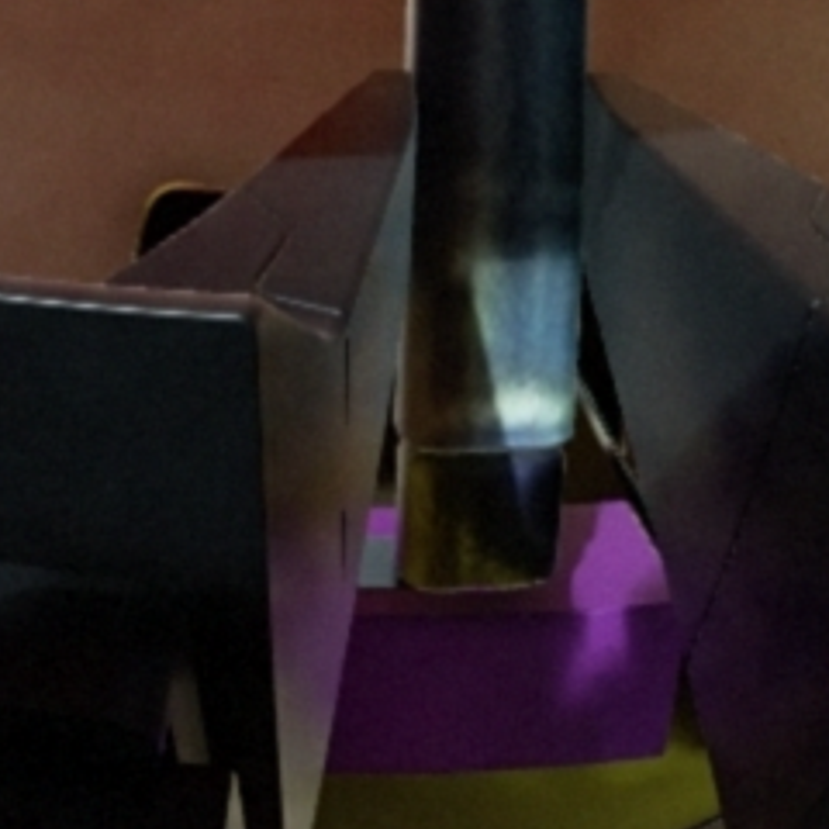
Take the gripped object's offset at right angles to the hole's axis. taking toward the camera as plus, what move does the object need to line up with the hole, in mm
-10 mm

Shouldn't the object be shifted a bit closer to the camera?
No

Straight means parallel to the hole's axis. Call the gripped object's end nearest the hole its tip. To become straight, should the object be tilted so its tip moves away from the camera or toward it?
It should be tilted so its tip moves away from the camera.

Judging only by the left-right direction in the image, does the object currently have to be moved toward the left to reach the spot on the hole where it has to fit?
Yes

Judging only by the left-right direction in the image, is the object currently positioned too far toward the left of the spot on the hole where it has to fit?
No

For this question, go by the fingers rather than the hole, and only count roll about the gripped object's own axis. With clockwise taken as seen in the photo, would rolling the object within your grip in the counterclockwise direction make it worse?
Yes

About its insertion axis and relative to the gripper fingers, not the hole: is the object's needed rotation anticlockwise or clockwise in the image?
clockwise
